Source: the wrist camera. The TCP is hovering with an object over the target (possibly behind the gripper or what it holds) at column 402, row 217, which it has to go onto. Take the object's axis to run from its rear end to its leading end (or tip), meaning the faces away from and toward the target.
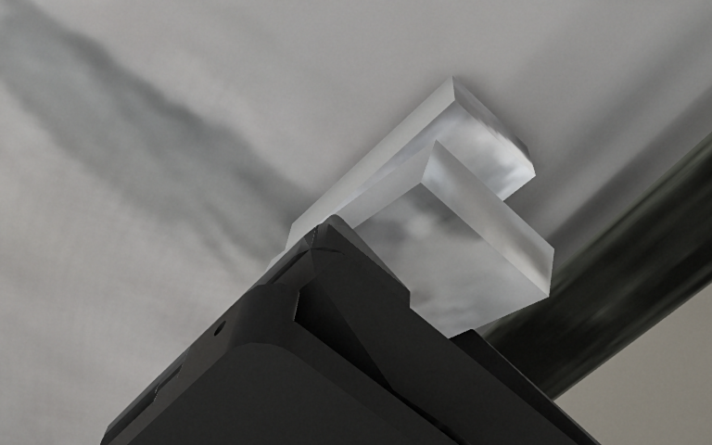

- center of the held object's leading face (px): (399, 254)
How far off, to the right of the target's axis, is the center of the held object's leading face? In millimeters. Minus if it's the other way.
-1
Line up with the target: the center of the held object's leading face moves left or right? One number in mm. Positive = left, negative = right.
-1
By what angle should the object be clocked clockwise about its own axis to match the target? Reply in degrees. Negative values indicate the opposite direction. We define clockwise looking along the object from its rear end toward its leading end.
1
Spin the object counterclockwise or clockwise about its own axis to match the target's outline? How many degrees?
1° clockwise
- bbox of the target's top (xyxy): [282, 98, 537, 312]
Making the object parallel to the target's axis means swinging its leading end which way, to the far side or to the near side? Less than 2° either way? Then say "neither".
far side
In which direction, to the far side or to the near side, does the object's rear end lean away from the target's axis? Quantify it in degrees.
9° to the far side
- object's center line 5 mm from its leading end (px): (394, 266)
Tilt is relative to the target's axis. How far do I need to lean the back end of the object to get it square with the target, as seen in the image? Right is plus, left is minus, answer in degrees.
12°
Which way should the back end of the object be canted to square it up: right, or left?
It should be canted right.
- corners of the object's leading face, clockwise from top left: (271, 259), (436, 139), (554, 248), (372, 338)
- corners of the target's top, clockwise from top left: (282, 254), (455, 98), (537, 175), (360, 312)
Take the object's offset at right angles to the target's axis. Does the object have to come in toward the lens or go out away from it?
in
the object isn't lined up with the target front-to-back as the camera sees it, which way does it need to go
forward, toward the camera
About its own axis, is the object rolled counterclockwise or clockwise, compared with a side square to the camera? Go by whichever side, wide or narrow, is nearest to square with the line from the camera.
clockwise
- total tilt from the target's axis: 15°
